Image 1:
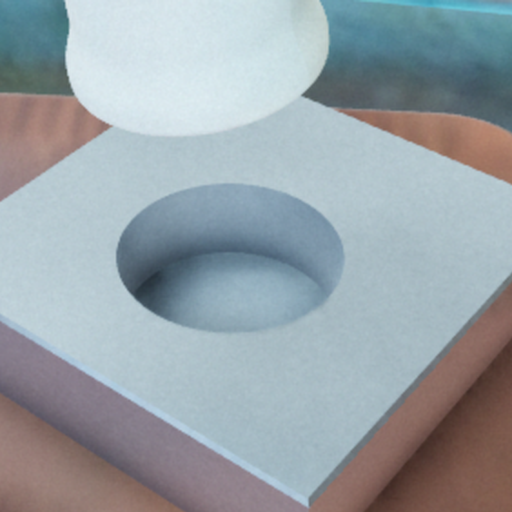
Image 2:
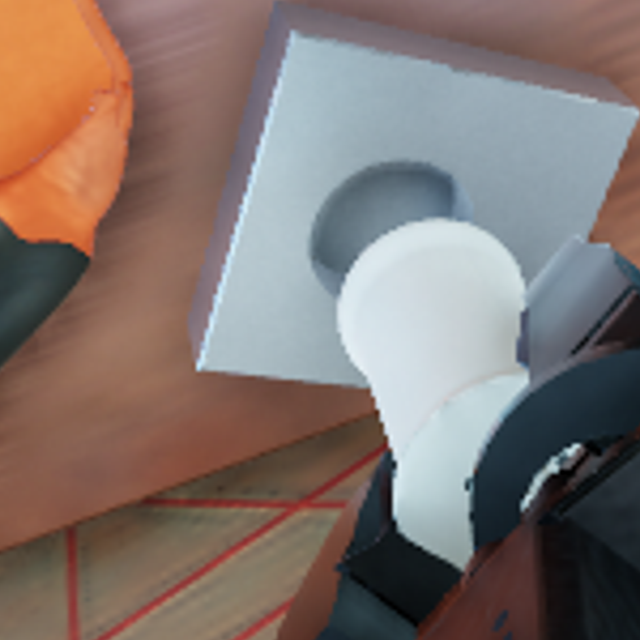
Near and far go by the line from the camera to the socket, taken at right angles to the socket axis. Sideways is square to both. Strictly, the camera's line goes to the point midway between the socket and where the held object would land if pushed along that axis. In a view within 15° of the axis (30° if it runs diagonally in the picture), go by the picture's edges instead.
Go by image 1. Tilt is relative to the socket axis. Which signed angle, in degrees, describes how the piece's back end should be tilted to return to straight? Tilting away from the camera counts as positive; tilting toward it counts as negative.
+2°
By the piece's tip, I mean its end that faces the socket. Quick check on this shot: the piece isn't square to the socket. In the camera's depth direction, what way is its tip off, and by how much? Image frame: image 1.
Away from the camera, 2°
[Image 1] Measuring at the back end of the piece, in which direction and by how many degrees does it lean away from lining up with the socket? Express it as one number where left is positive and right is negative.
+7°
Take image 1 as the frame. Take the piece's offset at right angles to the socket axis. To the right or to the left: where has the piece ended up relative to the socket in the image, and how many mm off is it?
To the left, 4 mm
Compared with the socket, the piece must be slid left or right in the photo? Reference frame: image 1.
Right
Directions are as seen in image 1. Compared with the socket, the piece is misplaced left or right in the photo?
Left
